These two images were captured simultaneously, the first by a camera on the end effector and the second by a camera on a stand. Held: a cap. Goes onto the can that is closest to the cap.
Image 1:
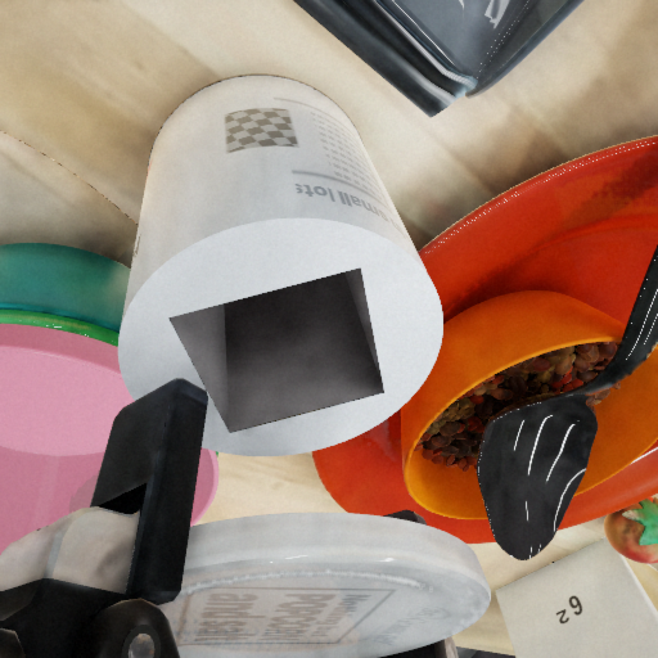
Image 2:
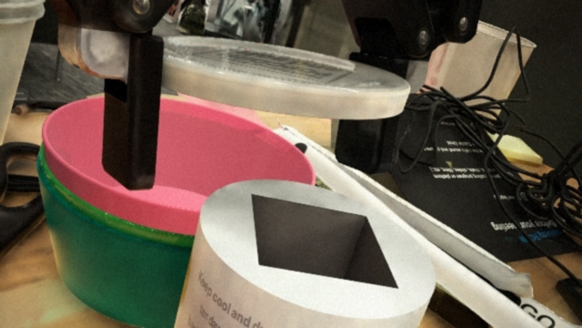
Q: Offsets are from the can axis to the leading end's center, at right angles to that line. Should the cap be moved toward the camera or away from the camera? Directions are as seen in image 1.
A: toward the camera

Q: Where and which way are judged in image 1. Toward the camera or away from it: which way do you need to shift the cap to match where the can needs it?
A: Toward

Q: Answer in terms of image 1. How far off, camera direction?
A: 26.9 mm too far from the camera.

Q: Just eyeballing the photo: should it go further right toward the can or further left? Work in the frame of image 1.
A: It should go further right.

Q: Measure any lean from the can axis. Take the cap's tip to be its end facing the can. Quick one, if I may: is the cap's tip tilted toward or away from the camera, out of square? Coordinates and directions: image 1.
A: Toward

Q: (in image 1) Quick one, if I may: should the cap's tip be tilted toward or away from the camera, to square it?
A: Away

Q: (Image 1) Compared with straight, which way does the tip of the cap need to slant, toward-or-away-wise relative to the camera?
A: Away from the camera

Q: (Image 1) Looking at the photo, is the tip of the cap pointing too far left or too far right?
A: It's pointing too far right.

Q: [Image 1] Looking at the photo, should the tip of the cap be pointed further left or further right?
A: It should be pointed further left.

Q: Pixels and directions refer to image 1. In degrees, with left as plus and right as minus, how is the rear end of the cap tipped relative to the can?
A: +6°
